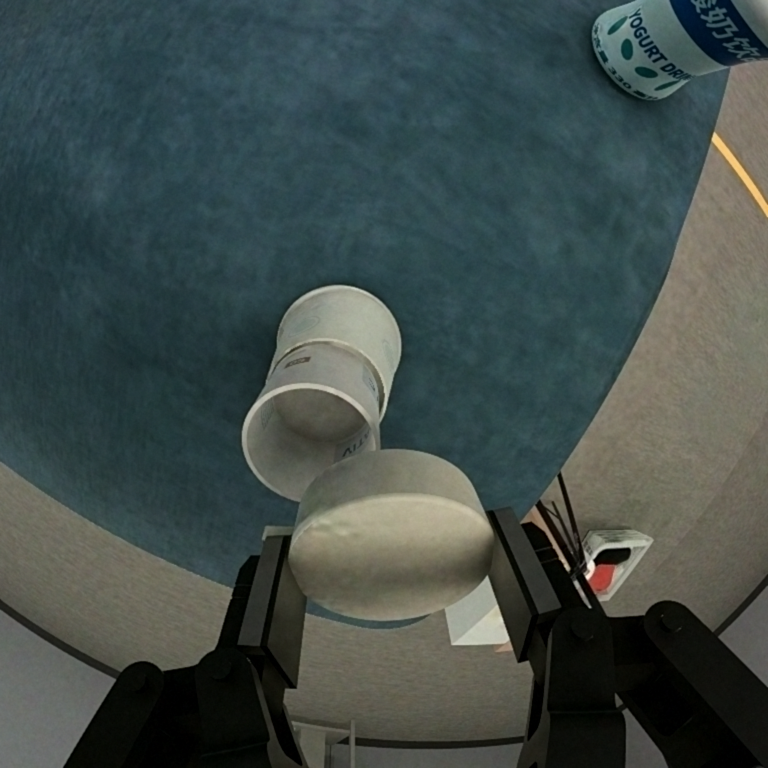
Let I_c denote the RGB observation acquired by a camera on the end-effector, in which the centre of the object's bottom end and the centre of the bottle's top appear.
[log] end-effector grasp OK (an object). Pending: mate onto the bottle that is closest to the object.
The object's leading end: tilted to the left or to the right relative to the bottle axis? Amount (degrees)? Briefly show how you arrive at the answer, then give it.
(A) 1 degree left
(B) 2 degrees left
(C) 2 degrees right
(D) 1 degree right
Leading end at (389, 521)
10 mm back along its center line: (391, 546)
If it were straight, that would be at (390, 544)
The difference has a component of 1.2 px to the right
At about 3.63 px/mm, that's 1.2 / 3.63 = 0.3 mm
Its rear end leans asin(0.3 / 10) = 2° that way, so its leading end points to the left
=> B
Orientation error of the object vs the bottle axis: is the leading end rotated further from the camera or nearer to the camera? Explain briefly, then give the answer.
If it were straight, the object would be seen about 42° from end-on
It's seen about 46° from end-on
Its rear end leans 46 - 42 = 4° further from the camera, so its leading end points nearer to the camera
=> Nearer
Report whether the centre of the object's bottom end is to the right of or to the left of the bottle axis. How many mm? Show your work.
Leading end at (389, 521), bottle at (309, 449)
Gap along the axis ≈ 26.7 mm
Pushed straight on, it lands at (385, 470)
Its miss has a component of 77.4 px to the right
Scale that way ≈ 2.9 px/mm
Offset = 77.4 / 2.9 = 26.7 mm
=> Right, 26.7 mm
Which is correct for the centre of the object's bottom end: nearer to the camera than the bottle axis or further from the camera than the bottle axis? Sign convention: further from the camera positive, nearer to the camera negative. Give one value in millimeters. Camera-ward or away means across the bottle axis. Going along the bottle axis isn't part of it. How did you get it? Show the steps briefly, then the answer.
Leading end at (389, 521), bottle at (309, 449)
Gap along the axis ≈ 26.7 mm
Pushed straight on, it lands at (385, 470)
Its miss has a component of 14.5 px further from the camera
Scale that way ≈ 2.41 px/mm
Offset = 14.5 / 2.41 = 6.0 mm
=> 6.0
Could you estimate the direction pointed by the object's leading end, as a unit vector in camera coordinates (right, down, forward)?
[-0.06, -0.43, 0.90]
